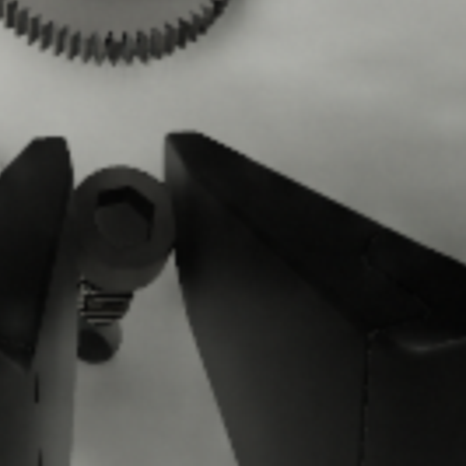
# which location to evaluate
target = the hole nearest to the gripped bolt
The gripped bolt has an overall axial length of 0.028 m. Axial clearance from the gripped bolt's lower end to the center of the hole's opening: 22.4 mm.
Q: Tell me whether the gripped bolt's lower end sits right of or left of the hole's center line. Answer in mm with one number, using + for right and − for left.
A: 0
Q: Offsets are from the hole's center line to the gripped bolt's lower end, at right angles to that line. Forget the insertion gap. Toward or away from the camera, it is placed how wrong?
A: Too much toward the camera
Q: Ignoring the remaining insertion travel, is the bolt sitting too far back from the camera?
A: No.
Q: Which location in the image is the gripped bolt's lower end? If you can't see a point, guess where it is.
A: (101, 295)
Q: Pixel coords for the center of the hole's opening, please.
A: (93, 332)
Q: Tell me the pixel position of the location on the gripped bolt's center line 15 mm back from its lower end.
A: (112, 256)
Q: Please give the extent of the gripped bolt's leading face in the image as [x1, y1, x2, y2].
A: [72, 266, 130, 325]
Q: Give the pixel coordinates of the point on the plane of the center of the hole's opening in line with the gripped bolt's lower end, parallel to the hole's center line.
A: (89, 341)
